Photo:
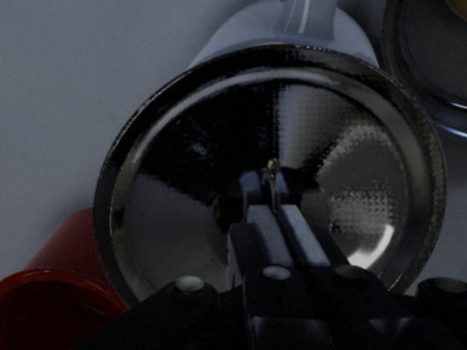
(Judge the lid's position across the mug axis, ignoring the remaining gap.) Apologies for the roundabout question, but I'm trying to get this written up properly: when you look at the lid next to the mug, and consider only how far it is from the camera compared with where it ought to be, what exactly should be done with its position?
Move it closer to the camera
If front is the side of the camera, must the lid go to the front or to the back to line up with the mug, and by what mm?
To the front, 4 mm.
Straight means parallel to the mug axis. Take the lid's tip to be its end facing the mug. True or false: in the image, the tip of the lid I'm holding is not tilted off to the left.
False
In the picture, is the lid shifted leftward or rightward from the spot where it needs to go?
It's shifted rightward.
